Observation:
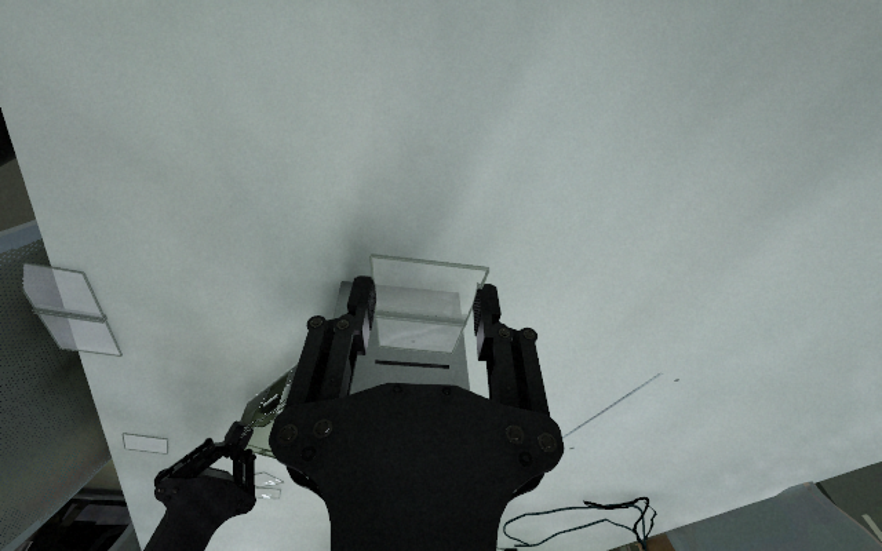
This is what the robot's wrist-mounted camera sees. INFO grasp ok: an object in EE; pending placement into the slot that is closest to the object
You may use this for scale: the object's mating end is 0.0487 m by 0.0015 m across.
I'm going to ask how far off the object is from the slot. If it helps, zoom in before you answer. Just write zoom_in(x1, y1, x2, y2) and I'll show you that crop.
zoom_in(230, 160, 500, 430)
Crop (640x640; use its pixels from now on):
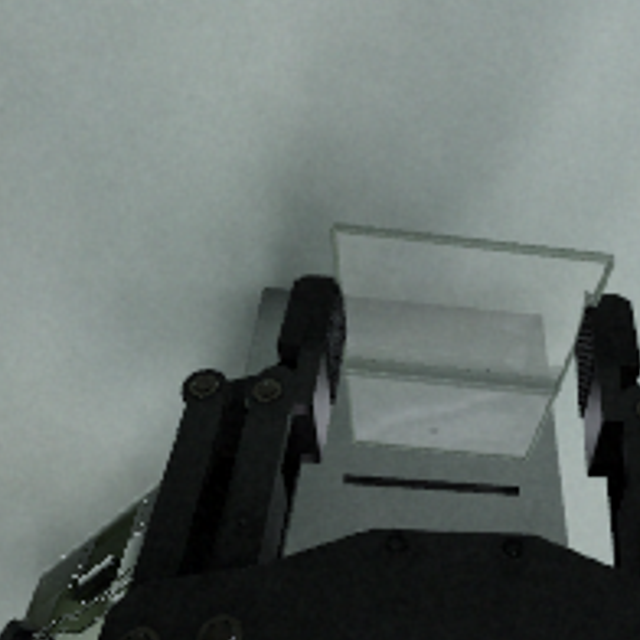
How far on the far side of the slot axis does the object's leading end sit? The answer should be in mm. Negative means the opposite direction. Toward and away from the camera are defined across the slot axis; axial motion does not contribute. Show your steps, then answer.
Leading end at [440, 450], slot at [432, 485]
Gap along the axis ≈ 13.6 mm
Pushed straight in, it lands at [434, 478]
Its miss has a component of 7.4 px to the far side
Scale that way ≈ 2.97 px/mm
Offset = 7.4 / 2.97 = 2.5 mm
Answer: 2.5
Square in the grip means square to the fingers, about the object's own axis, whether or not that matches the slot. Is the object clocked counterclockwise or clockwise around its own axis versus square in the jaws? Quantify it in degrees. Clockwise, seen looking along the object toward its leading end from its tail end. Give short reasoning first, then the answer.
Across its leading end, its midline runs from [352, 441] to [527, 458]
Square in the fingers, that would run from [352, 444] to [527, 455]
So it's rolled about 2° clockwise
Answer: 2° clockwise
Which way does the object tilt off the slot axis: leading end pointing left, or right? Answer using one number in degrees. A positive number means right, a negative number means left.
1
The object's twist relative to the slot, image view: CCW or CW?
CW
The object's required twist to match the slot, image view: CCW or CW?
CCW
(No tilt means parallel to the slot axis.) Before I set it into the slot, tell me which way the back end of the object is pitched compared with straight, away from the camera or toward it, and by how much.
Toward the camera by 18°
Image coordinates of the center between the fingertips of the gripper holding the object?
[463, 309]
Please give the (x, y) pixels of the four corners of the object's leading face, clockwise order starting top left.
[353, 438], [528, 456], [527, 461], [352, 444]
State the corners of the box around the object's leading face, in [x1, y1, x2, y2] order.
[352, 438, 528, 461]
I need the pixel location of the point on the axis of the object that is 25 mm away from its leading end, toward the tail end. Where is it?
[446, 418]
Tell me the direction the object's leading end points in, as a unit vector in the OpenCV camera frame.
[-0.11, 0.50, 0.86]
